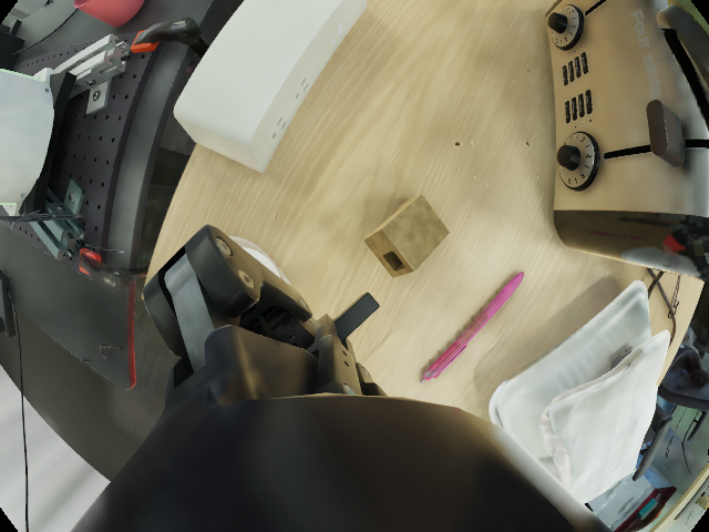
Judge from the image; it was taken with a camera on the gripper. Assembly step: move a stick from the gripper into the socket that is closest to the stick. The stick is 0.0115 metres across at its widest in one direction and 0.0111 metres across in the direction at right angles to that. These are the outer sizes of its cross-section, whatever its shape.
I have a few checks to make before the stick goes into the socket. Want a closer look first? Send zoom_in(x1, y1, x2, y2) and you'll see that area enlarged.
zoom_in(320, 250, 450, 380)
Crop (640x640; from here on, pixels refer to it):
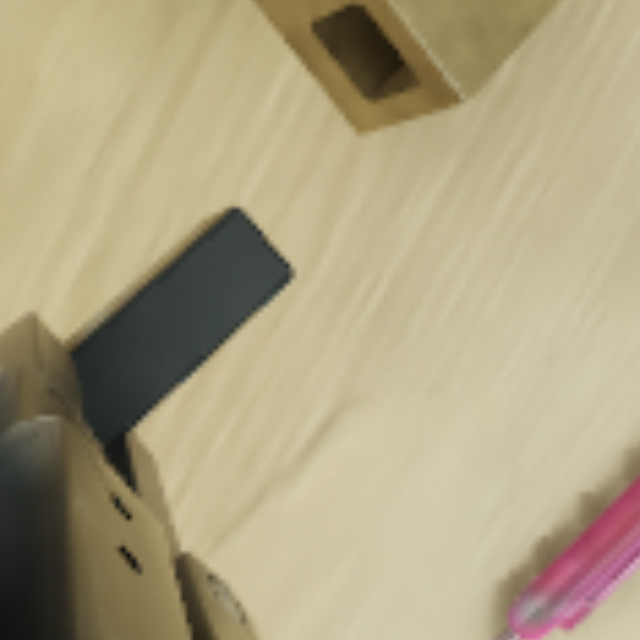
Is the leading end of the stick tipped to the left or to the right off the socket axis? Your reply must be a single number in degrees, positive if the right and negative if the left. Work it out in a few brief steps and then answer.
Leading end at (254, 242)
20 mm back along its center line: (132, 354)
If it were straight, that would be at (141, 357)
The difference has a component of 7.7 px to the left
At about 8.78 px/mm, that's 7.7 / 8.78 = 0.9 mm
Its tail end leans asin(0.9 / 20) = 3° that way, so its leading end points to the right
Answer: 3
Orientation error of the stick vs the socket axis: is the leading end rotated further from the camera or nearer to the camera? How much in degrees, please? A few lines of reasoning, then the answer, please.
If it were straight, the stick would be seen about 66° from end-on
It's seen about 71° from end-on
Its tail end leans 71 - 66 = 5° further from the camera, so its leading end points nearer to the camera
Answer: 5 degrees nearer
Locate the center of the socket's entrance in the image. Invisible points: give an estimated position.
(364, 53)
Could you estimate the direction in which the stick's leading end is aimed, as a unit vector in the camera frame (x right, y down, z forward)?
[0.71, -0.60, 0.35]
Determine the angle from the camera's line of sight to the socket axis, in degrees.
58
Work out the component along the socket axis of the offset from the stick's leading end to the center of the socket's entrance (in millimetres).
29.6
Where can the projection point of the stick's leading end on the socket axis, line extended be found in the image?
(214, 202)
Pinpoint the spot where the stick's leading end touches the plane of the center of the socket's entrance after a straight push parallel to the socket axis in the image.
(402, 90)
